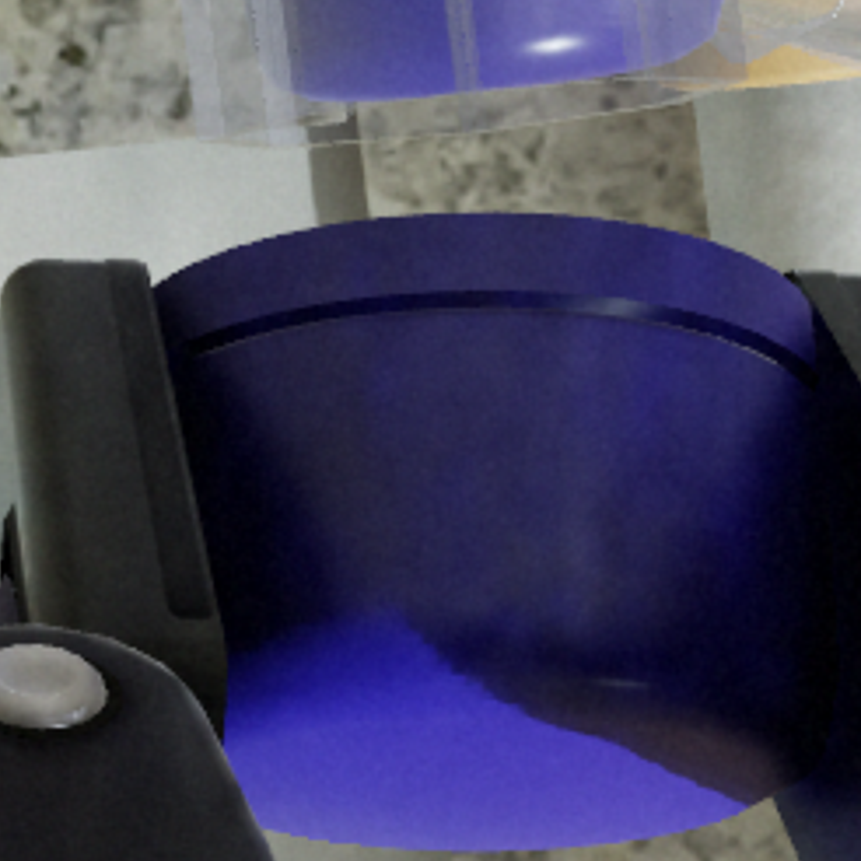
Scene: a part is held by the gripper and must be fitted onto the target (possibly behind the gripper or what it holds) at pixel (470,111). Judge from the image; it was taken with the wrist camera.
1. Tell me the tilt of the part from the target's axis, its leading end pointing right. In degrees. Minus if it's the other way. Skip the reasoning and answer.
4

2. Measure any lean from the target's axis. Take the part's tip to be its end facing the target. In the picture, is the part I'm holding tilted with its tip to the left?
No

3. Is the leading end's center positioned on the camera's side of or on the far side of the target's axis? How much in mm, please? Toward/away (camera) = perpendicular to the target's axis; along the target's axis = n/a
camera's side, 9.3 mm

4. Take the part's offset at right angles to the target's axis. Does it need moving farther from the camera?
Yes.

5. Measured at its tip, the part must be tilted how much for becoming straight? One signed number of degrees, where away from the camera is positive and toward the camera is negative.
-28°
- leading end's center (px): [462, 339]
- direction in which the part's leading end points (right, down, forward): [0.02, -0.89, 0.45]
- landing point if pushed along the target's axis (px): [437, 131]
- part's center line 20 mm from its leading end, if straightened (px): [516, 784]
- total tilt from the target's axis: 28°
